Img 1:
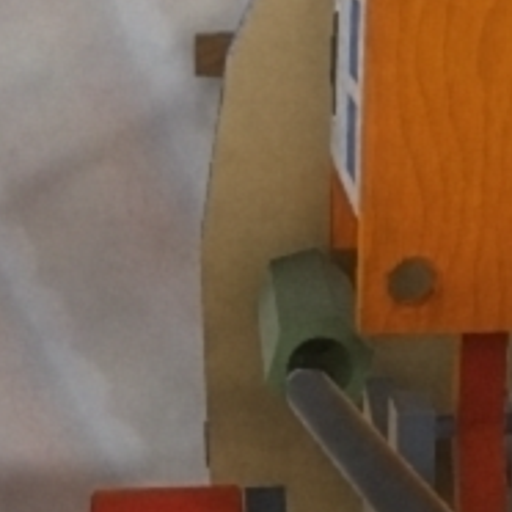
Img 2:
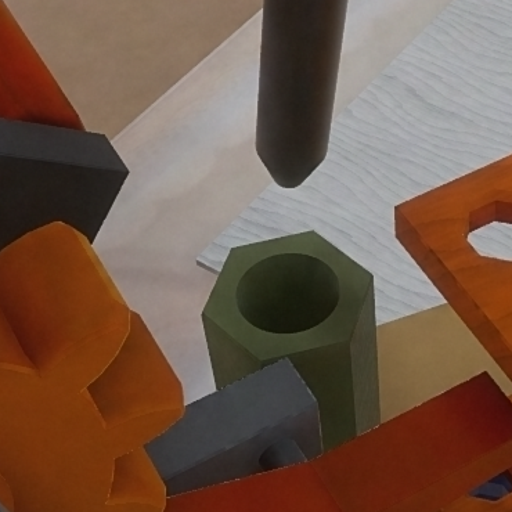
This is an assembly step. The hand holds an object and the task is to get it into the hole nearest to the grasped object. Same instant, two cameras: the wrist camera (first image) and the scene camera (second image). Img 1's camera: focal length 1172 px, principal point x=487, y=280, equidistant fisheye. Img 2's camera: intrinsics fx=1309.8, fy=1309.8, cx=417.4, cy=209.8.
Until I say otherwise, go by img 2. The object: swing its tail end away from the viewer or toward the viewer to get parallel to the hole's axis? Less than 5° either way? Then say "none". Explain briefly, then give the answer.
If it were straight, the object would be seen about 45° from end-on
It's seen about 34° from end-on
Its tail end leans 45 - 34 = 11° toward the viewer, so its leading end points away from the viewer
Answer: away
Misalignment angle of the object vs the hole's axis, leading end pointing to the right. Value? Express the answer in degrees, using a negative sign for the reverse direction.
-7
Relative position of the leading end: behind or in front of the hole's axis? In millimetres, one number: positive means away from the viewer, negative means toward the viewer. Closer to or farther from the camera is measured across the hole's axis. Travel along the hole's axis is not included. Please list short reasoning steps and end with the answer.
Img 2: leading end at x=288, y=176, hole at x=288, y=292
Img 1: leading end at x=298, y=378, hole at x=320, y=368
Let g be the gap along the axis, d the offset away from img 2's camera, and s the offset to the right in img 2
s ≈ 1.8 mm
In img 2 it looks 14.7 mm out along the axis: 0.64 g + 0.77 d - 0.01 s = 14.7
In img 1 it looks 1.0 mm out along the axis: 0.39 g - 0.52 d - 0.76 s = 1.0
Solving: g = 15.0 mm, d = 6.7 mm
Answer: 6.7
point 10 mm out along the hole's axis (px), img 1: x=324, y=387
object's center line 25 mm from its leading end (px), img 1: x=340, y=428
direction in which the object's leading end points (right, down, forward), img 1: [-0.43, -0.27, 0.86]
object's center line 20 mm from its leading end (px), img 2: x=298, y=79
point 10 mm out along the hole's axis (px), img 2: x=281, y=242
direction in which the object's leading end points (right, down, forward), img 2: [-0.14, 0.54, 0.83]
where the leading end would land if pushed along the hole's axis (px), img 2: x=297, y=253
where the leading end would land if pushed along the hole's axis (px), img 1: x=293, y=349
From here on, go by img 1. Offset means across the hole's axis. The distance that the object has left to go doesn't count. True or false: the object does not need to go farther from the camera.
False
